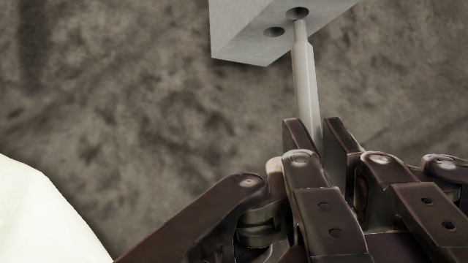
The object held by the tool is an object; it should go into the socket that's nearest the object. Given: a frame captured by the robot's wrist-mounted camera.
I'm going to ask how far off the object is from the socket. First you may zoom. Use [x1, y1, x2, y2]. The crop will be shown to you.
[230, 0, 330, 100]
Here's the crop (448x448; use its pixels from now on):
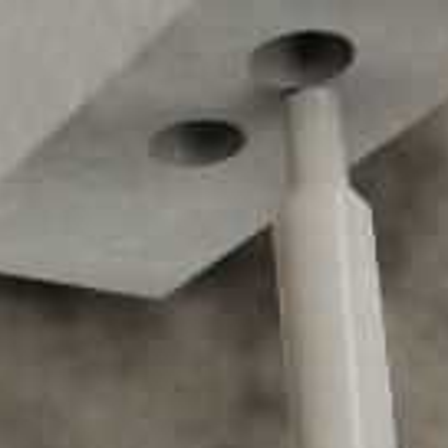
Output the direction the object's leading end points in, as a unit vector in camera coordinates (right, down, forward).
[-0.05, -0.97, 0.23]
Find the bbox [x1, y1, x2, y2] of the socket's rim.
[245, 30, 355, 88]
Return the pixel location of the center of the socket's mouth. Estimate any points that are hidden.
(300, 60)
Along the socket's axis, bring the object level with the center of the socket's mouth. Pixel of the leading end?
(308, 89)
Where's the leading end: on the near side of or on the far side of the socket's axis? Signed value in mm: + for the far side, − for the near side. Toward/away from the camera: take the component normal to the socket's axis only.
6.2
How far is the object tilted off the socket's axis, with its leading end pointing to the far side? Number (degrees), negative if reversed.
-0.9
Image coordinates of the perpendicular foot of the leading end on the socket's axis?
(301, 73)
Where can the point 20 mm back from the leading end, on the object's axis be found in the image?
(327, 278)
